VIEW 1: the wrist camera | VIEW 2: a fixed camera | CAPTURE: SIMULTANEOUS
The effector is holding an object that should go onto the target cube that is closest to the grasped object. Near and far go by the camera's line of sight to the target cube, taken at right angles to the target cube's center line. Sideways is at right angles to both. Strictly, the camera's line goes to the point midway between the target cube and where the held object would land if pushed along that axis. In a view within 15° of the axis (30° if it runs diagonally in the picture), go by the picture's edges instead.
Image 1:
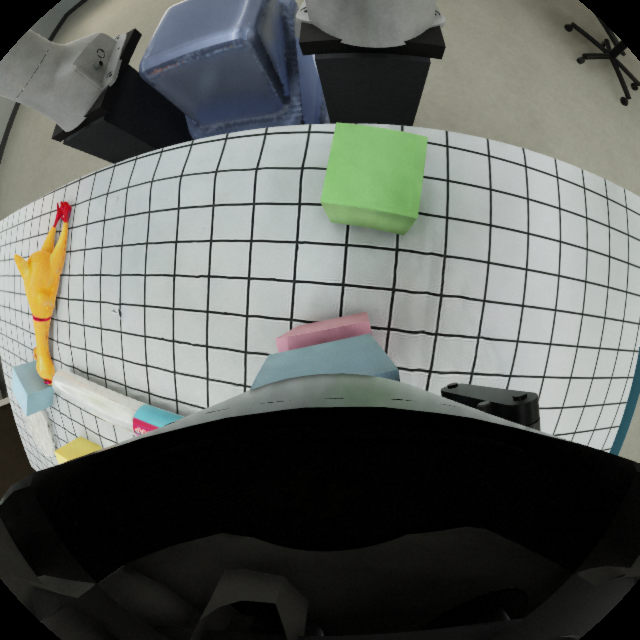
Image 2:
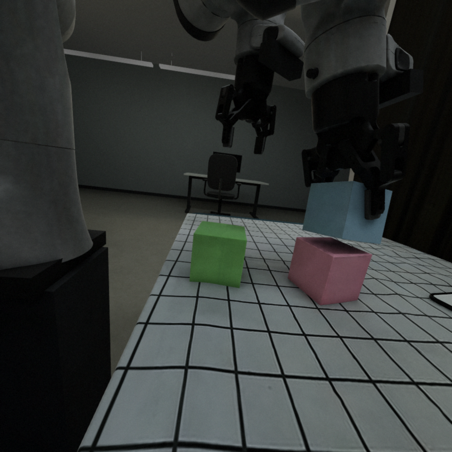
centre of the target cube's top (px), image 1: [330, 375]
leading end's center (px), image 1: [329, 391]
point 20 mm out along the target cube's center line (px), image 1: [327, 384]
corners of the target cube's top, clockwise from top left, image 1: [274, 338], [369, 320], [385, 410], [295, 423]
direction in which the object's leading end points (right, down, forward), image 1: [-0.01, -0.18, 0.98]
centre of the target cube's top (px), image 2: [332, 245]
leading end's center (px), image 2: [338, 237]
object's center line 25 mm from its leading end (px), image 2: [342, 219]
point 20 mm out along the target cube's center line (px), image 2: [335, 231]
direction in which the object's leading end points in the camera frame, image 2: [-0.15, 0.98, 0.09]
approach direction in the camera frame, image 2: [-0.12, 0.96, 0.25]
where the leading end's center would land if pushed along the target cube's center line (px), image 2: [336, 245]
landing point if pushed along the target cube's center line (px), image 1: [331, 384]
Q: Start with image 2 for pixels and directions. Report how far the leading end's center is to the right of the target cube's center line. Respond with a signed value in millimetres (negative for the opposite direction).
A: 6
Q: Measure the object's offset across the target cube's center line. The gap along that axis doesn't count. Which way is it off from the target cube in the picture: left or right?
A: Right
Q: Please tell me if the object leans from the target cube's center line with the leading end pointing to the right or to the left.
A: right
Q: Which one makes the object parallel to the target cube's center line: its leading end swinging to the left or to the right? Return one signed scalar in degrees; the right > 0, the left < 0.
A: -3
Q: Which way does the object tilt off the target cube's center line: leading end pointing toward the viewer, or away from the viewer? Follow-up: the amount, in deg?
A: 9 degrees toward
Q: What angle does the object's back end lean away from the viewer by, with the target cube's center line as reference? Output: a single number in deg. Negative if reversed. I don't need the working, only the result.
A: 9
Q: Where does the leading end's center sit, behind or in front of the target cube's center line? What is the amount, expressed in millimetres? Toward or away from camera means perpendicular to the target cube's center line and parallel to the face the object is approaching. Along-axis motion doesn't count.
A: 5 mm behind
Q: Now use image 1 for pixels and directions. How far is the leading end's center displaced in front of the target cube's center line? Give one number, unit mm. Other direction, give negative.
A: -7
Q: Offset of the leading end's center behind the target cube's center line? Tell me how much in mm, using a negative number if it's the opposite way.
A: 7
